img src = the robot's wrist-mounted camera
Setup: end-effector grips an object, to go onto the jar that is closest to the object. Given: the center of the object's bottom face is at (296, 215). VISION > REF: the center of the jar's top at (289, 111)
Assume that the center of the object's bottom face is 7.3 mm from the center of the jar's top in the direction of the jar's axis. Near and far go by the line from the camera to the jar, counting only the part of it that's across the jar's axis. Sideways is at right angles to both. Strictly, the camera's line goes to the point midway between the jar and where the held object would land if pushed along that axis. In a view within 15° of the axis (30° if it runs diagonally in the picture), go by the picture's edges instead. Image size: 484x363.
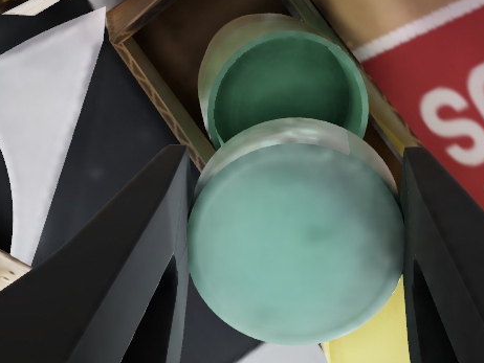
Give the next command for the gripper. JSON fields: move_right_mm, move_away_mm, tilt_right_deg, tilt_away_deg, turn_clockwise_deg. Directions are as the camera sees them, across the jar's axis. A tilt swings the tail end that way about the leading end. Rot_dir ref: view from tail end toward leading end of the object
{"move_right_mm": 6.9, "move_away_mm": -11.9, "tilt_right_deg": 13, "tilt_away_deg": -4, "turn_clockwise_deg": 0}
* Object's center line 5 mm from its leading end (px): (296, 233)
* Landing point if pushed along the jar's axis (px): (288, 200)
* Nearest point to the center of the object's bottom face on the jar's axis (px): (296, 121)
